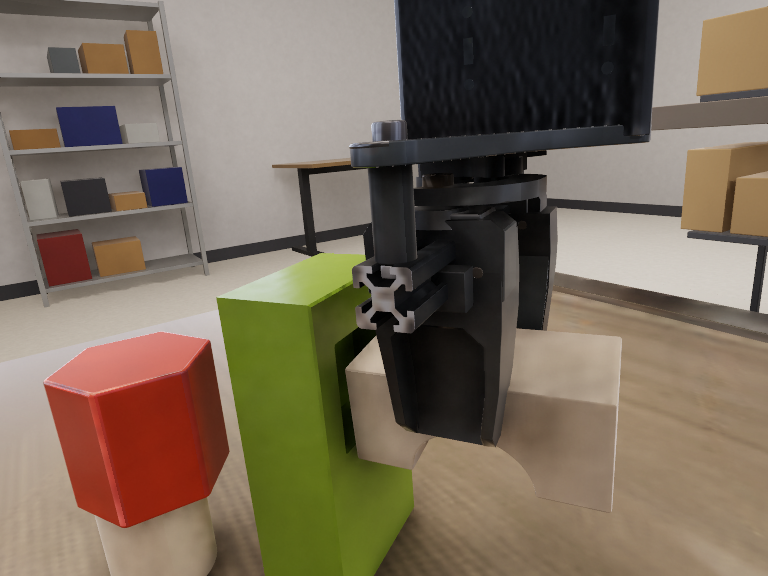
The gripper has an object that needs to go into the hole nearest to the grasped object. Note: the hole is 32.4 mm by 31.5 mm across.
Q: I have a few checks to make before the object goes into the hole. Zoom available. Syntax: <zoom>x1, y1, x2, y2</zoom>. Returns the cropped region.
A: <zoom>200, 106, 670, 576</zoom>
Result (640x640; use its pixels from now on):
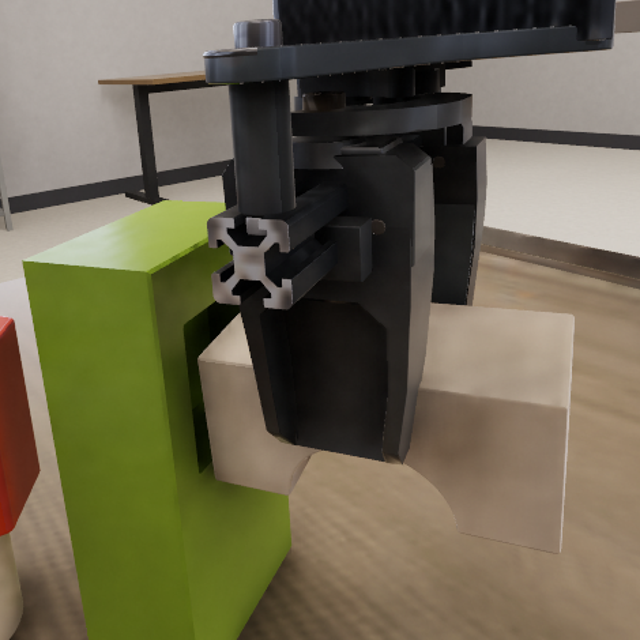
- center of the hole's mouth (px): (230, 365)
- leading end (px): (237, 379)
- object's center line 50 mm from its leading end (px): (487, 417)
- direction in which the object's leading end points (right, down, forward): [-0.90, -0.05, 0.43]
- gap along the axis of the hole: 0.9 mm
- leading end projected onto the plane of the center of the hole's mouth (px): (233, 379)

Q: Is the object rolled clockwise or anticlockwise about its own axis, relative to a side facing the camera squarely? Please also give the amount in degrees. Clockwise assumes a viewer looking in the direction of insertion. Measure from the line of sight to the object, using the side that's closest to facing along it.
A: anticlockwise, 36°

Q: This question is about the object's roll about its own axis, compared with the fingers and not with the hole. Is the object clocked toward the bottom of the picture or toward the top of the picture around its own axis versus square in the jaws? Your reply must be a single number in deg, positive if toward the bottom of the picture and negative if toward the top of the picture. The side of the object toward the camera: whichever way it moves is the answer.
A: +7

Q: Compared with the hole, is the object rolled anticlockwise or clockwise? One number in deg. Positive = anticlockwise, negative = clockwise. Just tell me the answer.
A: +6

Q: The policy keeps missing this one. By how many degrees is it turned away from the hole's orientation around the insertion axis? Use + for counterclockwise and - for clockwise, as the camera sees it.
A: 6°

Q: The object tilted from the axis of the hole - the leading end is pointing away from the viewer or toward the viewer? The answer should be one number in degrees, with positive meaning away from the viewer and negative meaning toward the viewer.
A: 0

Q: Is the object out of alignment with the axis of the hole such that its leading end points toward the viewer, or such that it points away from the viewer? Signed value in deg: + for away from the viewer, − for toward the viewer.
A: 0

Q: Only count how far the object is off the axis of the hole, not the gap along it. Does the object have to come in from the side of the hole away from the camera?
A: Yes

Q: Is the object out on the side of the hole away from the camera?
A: Yes
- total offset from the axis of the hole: 3.4 mm
